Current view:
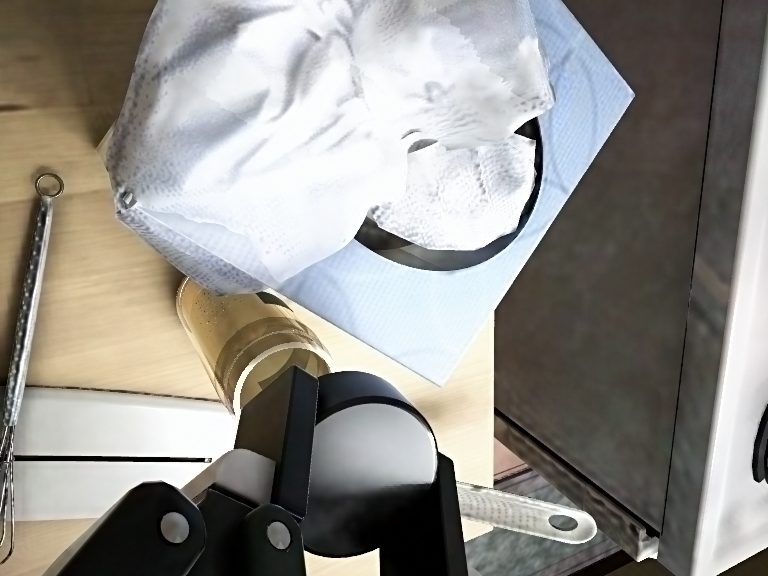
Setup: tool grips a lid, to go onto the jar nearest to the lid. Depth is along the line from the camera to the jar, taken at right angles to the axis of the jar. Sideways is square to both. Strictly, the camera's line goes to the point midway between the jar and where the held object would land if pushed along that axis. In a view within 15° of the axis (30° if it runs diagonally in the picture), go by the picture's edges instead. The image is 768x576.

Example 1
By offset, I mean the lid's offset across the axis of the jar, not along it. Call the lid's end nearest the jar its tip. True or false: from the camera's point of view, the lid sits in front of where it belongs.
True
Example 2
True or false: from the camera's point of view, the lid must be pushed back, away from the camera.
True
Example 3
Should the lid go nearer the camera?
No
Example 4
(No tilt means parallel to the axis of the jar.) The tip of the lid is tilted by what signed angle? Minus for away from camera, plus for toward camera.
-4°
